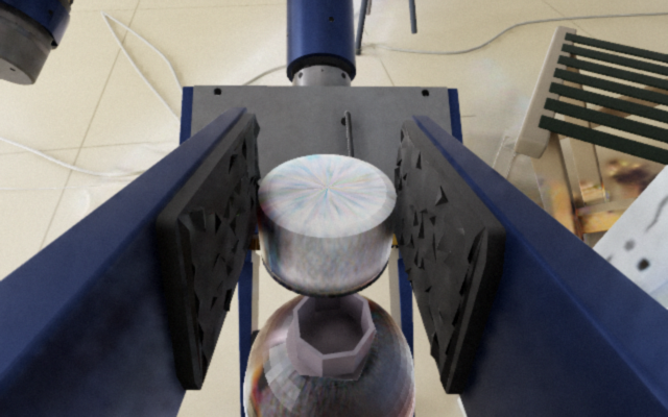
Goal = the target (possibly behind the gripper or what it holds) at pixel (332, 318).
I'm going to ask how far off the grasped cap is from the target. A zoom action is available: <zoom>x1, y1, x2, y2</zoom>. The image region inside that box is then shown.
<zoom>210, 160, 460, 410</zoom>
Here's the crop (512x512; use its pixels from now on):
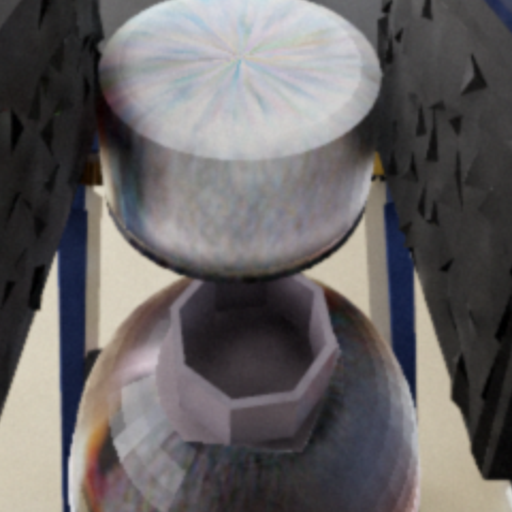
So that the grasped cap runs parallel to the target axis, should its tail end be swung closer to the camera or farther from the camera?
closer
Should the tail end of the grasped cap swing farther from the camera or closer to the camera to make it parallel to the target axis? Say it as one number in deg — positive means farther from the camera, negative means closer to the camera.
-8
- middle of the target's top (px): x=251, y=326
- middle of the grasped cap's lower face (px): x=236, y=178
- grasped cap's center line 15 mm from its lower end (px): x=238, y=81
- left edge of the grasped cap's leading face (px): x=106, y=173
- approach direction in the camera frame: [-0.03, 0.67, 0.74]
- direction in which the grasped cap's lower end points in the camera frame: [-0.03, 0.77, 0.63]
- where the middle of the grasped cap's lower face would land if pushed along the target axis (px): x=233, y=320
